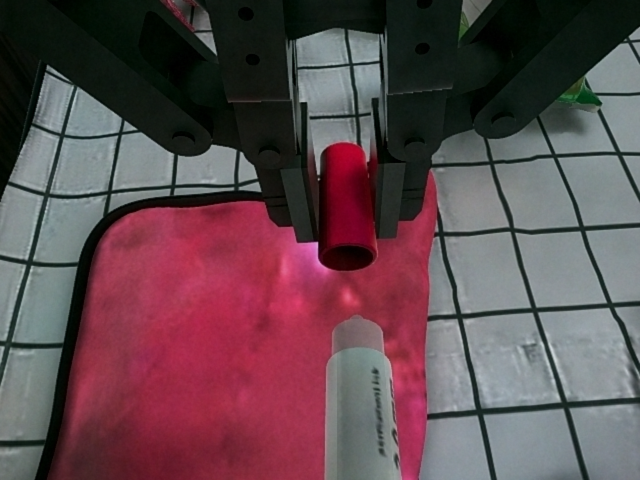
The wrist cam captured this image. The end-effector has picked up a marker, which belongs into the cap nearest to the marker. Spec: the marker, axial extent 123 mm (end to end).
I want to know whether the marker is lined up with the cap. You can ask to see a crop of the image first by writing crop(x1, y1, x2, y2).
crop(190, 90, 580, 480)
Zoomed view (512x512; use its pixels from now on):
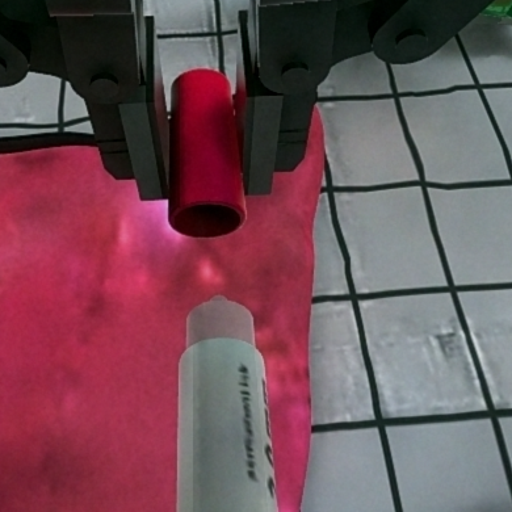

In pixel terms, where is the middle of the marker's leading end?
[218, 297]

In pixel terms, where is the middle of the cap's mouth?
[207, 221]

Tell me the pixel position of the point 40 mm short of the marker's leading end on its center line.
[226, 497]

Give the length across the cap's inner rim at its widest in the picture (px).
67 px

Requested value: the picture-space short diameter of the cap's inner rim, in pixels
33 px

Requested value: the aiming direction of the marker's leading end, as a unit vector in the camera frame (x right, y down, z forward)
[0.02, -0.65, 0.76]

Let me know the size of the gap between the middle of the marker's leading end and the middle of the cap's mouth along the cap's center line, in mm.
17.7 mm

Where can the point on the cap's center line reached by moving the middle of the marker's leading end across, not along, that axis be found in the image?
[211, 299]

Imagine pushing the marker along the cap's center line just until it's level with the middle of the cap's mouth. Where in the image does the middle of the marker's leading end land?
[214, 218]

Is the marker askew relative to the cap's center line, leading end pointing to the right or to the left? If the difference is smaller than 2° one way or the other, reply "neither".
neither

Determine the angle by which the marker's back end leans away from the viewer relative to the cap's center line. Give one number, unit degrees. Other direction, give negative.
-18

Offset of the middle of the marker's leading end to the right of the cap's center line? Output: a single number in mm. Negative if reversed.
+1.5

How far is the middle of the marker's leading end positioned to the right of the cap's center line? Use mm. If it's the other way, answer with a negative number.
+1.5
